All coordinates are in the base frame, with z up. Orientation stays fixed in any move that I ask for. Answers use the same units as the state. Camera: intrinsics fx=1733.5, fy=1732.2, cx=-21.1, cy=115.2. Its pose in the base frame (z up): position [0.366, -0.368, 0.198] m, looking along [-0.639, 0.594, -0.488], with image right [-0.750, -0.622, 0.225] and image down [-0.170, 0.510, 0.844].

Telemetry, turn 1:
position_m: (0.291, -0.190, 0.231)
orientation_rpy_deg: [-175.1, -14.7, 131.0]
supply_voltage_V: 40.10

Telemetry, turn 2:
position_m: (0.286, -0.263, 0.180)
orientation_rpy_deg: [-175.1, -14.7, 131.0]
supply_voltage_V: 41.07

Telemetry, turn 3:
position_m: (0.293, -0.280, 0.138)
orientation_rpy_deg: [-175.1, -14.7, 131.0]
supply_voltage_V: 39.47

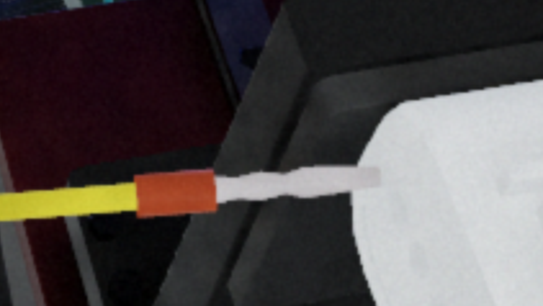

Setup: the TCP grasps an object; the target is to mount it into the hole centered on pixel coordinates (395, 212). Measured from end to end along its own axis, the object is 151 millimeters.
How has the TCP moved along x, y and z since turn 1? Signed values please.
(0.002, -0.090, -0.093)
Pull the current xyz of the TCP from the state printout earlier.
(0.293, -0.280, 0.138)
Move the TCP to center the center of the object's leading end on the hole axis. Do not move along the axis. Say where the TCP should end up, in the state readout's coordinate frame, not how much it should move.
(0.291, -0.278, 0.140)
